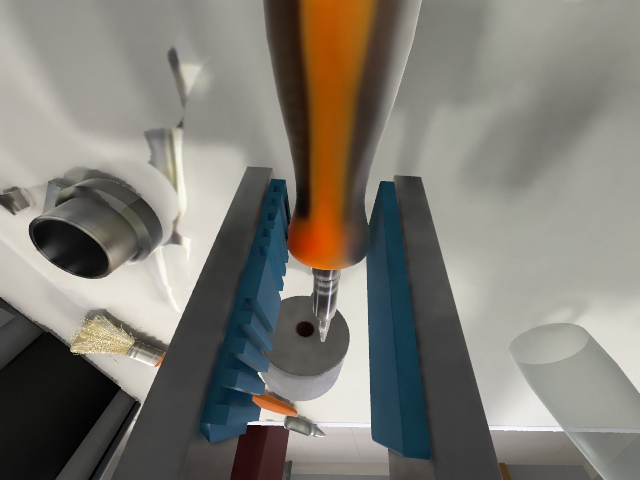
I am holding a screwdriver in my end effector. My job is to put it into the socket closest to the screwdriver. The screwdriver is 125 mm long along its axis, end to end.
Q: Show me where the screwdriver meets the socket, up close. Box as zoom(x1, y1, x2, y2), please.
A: zoom(270, 270, 410, 410)
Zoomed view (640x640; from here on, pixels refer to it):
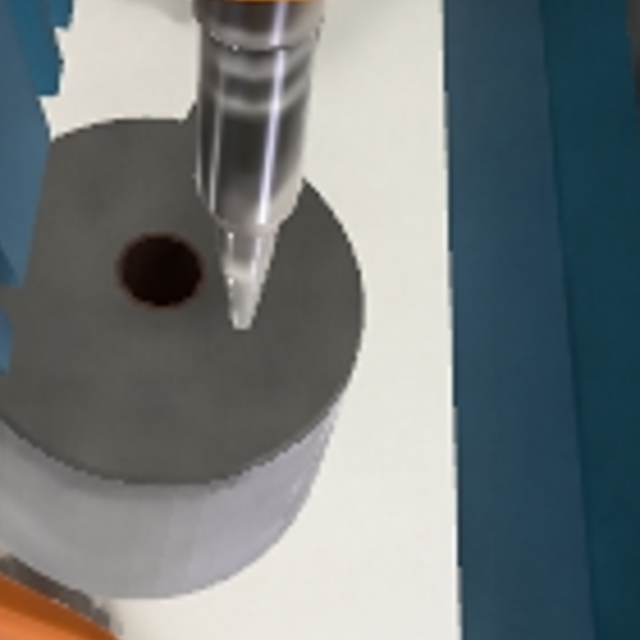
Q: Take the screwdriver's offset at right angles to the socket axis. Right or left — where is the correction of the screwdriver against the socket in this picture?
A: Left
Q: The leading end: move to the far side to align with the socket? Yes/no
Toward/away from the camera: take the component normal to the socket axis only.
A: yes
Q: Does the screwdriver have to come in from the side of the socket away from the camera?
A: No
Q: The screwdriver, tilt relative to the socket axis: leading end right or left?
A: right
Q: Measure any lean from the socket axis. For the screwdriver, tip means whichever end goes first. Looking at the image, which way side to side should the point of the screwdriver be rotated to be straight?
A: Left
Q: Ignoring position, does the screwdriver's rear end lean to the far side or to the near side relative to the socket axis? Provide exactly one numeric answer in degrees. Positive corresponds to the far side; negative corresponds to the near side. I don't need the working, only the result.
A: -1.3
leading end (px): (241, 320)
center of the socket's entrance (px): (161, 270)
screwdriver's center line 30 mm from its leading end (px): (255, 61)
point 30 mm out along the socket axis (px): (200, 30)
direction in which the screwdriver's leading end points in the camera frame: [-0.02, 0.82, 0.56]
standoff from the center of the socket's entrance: 6 mm
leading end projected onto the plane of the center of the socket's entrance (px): (232, 359)
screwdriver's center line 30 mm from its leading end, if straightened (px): (303, 62)
